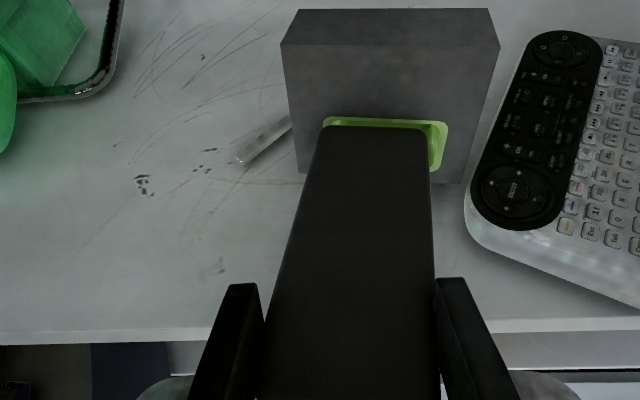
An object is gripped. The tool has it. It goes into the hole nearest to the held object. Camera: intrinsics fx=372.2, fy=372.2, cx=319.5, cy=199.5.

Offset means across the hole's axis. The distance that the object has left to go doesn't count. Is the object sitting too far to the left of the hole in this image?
Yes
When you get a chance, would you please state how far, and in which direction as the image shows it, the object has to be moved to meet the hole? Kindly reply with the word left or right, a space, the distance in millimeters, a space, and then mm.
right 4 mm
